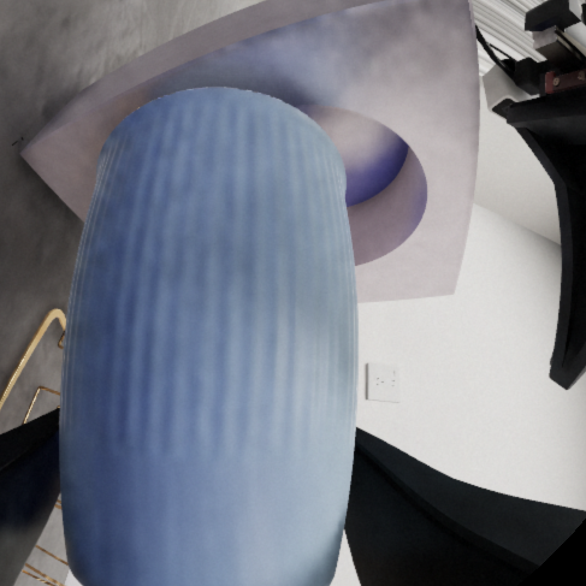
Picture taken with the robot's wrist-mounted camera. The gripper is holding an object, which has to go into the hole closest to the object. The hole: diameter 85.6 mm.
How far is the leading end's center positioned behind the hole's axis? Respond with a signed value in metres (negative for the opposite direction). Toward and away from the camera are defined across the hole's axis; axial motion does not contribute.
-0.0061
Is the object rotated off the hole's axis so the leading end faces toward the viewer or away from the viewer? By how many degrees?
away, 1°
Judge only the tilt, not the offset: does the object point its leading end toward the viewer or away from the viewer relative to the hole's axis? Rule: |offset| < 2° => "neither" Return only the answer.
neither
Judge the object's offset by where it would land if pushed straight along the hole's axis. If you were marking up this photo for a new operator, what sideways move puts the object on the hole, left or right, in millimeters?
Right, 33.0 mm
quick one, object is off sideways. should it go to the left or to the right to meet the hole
to the right
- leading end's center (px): (219, 199)
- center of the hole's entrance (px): (313, 207)
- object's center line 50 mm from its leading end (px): (211, 345)
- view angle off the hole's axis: 47°
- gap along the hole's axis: 0.0111 m
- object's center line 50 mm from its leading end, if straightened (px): (172, 340)
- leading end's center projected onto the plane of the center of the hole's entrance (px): (227, 178)
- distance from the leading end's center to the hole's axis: 0.0336 m
